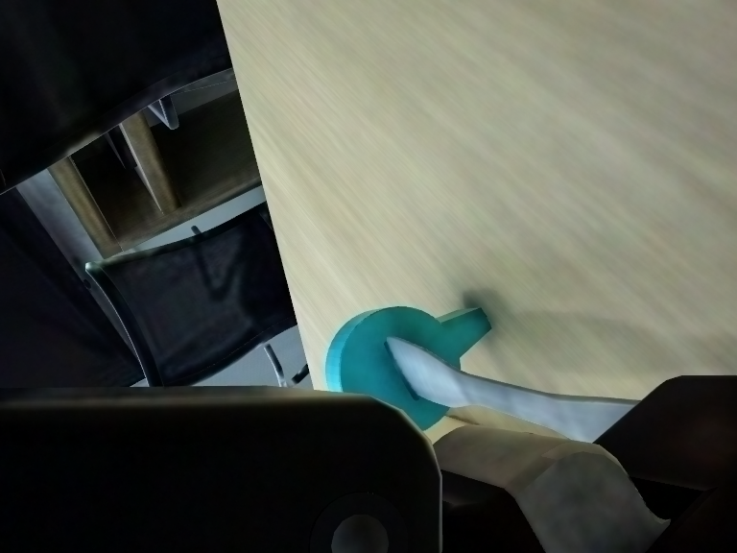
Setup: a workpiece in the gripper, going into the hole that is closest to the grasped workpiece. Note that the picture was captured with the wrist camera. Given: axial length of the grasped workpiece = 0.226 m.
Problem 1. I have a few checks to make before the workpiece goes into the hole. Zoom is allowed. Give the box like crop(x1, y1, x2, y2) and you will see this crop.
crop(340, 280, 530, 470)
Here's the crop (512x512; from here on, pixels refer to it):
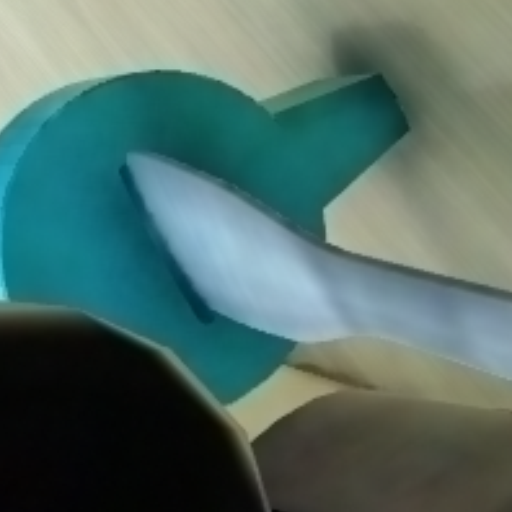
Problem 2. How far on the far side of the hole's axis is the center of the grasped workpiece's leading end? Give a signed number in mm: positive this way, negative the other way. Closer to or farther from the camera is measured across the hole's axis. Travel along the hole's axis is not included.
-2.6
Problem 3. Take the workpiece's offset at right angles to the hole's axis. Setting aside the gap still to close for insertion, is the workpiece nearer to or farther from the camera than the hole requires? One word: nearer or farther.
nearer
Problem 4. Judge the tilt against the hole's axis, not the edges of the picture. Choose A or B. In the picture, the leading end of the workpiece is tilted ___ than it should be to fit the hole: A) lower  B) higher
B
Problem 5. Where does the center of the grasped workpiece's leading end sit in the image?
x=157, y=222
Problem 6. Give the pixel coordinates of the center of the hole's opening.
x=167, y=244
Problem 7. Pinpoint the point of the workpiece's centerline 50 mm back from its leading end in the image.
x=315, y=269
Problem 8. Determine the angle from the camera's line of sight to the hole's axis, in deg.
19°
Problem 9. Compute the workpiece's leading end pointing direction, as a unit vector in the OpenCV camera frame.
[-0.27, 0.04, 0.96]
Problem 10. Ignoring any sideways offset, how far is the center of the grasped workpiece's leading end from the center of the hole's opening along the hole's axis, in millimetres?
2.9 mm
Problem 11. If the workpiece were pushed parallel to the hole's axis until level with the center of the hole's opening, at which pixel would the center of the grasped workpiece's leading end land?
x=150, y=222
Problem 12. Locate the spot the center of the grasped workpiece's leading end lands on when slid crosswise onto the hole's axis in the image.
x=175, y=245
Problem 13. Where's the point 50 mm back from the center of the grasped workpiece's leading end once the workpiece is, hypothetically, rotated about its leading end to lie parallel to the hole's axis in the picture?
x=321, y=241
